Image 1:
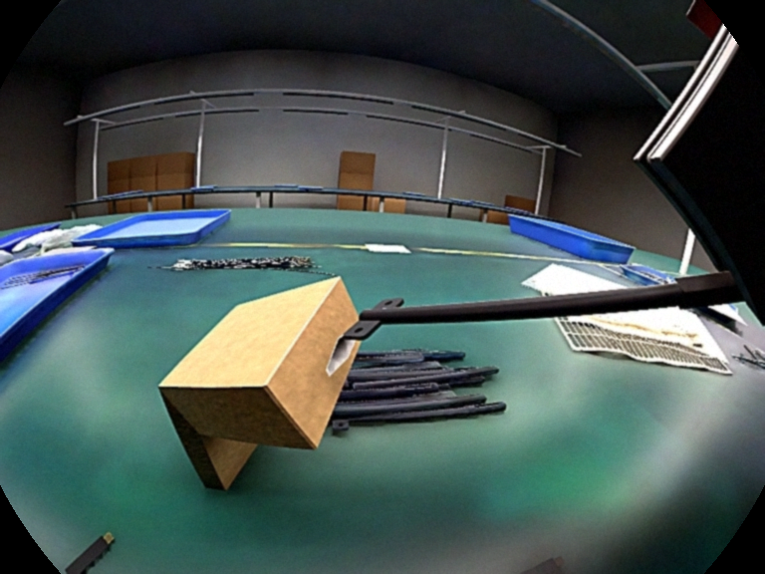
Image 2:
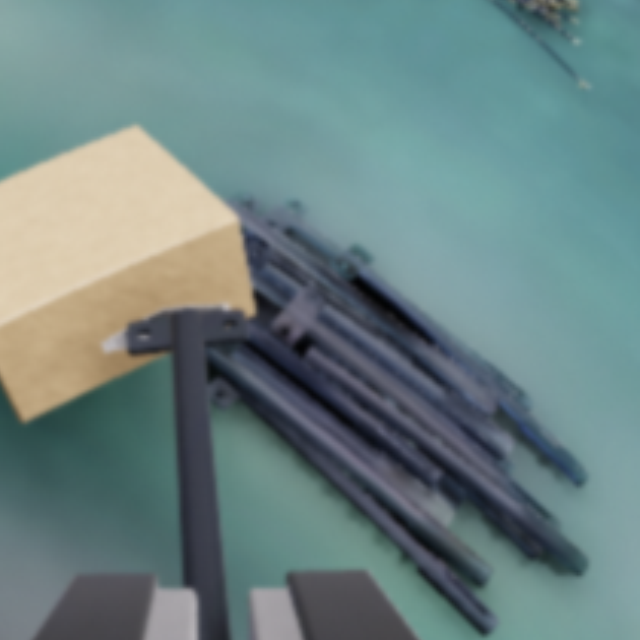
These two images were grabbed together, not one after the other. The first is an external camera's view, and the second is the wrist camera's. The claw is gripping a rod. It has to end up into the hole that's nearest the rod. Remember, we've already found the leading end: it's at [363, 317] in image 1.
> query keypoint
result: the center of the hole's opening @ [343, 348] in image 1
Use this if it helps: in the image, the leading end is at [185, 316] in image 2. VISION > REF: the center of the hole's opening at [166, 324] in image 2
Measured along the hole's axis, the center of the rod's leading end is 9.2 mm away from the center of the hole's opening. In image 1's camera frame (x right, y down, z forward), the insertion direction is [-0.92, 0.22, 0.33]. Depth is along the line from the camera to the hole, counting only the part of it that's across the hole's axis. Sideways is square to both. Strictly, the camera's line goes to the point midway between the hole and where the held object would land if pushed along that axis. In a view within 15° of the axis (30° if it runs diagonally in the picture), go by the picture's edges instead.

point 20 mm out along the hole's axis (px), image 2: [217, 394]
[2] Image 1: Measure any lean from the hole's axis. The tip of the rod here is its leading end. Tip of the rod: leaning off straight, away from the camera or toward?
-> Away
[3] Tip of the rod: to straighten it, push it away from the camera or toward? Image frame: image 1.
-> Toward
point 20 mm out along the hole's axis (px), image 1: [412, 336]
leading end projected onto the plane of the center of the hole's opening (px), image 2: [162, 287]
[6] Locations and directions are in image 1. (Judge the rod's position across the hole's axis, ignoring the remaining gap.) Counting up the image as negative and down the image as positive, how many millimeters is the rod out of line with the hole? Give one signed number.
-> -7.1 mm
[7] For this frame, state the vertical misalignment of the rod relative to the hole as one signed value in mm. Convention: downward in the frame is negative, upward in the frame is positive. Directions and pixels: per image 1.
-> +7.1 mm
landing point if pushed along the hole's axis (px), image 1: [332, 323]
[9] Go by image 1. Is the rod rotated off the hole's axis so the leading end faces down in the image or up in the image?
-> up
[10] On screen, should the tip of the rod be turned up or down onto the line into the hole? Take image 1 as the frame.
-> down
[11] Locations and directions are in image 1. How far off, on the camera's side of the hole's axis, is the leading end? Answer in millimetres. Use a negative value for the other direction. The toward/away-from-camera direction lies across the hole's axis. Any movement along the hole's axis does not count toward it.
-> 3.2
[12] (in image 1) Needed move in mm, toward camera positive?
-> -3.2 mm
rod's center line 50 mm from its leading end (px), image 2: [204, 581]
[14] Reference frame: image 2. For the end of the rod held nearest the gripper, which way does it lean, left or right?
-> left
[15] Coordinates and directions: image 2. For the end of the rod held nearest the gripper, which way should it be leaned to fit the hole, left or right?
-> right
